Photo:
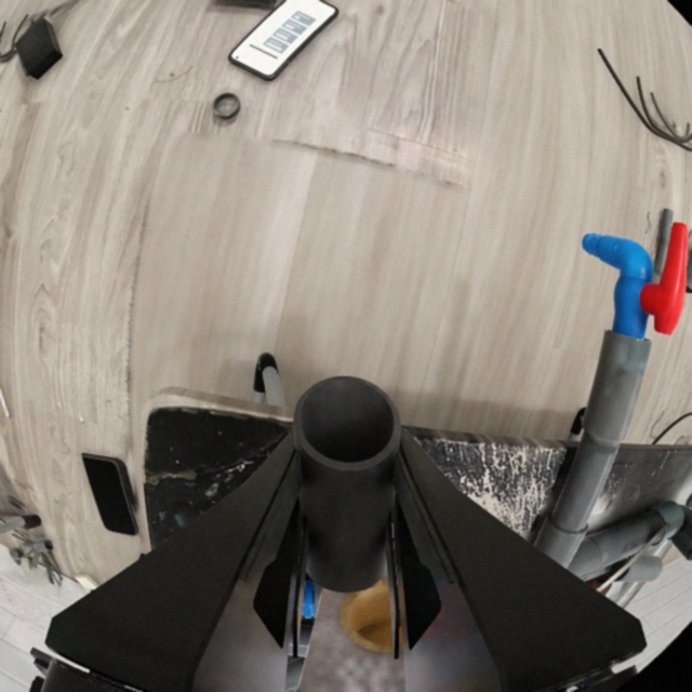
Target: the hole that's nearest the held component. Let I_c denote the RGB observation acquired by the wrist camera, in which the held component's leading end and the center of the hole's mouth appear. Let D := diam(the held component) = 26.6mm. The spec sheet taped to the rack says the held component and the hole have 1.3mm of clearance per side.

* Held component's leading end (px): (345, 561)
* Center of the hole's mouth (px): (387, 613)
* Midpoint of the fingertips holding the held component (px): (346, 447)
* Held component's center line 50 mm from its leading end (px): (347, 429)
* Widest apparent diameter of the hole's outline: 77 px
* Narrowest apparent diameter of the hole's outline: 59 px
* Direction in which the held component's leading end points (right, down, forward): [-0.01, 0.97, 0.24]
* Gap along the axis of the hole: 32 mm
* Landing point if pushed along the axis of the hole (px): (346, 613)
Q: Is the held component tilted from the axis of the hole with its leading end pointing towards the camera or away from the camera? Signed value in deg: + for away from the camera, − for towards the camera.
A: 0
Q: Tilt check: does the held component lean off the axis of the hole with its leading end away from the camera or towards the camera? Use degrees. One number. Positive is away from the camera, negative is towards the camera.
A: 0
